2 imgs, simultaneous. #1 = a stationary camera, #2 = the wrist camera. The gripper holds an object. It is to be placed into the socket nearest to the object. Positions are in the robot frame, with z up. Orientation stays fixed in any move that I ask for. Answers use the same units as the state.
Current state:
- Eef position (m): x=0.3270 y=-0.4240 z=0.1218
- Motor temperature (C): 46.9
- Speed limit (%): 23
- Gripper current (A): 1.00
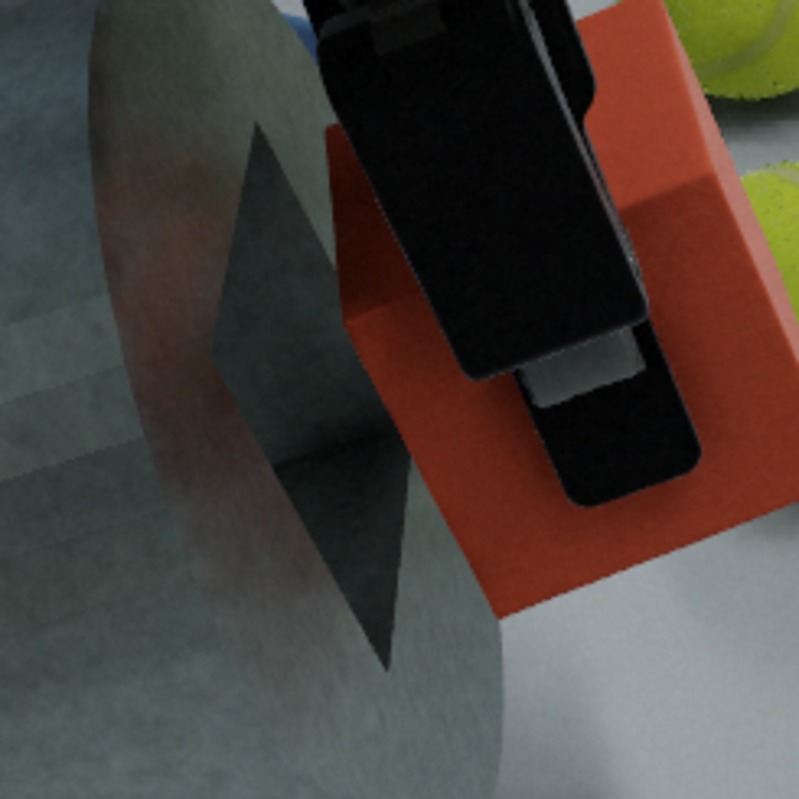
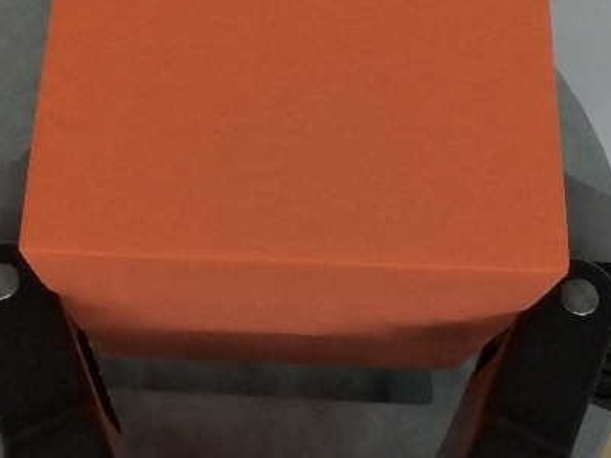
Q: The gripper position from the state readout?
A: x=0.3270 y=-0.4240 z=0.1218
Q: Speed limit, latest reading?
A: 23%
